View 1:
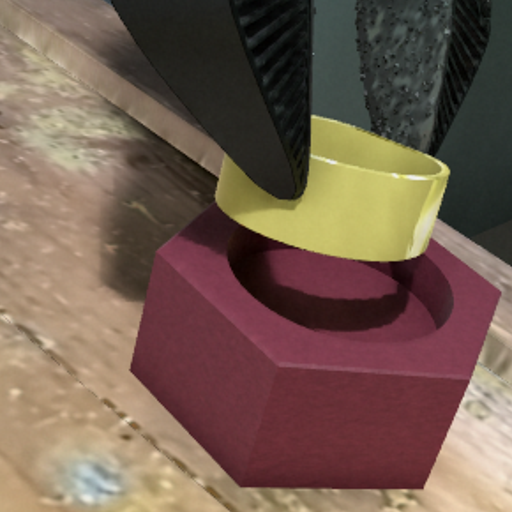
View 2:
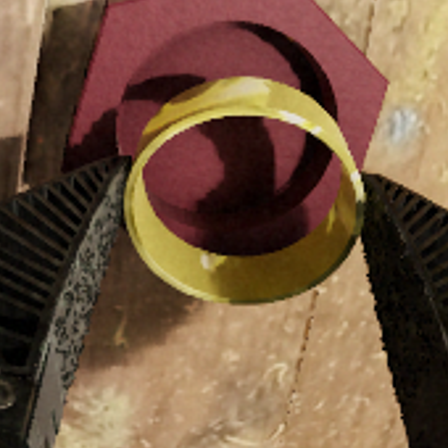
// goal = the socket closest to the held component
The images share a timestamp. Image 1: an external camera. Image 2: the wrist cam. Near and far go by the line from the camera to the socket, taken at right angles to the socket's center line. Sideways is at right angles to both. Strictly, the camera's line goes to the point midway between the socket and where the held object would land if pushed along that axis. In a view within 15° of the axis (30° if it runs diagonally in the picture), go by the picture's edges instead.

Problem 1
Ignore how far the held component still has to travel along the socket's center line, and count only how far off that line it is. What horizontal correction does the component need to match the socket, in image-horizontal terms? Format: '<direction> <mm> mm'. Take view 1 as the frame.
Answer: right 8 mm
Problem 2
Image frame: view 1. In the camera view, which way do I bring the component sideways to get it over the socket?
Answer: To the right
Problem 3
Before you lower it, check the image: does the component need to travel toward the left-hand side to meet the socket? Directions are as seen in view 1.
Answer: No
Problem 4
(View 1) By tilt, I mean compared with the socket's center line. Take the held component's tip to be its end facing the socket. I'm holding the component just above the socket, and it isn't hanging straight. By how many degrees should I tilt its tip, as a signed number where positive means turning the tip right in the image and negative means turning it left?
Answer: -2.5°
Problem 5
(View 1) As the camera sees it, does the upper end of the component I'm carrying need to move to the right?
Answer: Yes
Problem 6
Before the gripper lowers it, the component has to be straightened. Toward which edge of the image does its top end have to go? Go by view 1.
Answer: Right
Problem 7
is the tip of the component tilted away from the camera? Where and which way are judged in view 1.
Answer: no
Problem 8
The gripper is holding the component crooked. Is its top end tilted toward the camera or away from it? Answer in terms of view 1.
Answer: away
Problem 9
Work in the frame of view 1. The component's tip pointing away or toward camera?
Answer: toward
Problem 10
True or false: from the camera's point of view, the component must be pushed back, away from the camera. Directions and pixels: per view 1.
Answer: False
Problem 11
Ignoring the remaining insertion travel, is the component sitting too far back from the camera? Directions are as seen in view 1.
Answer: Yes.
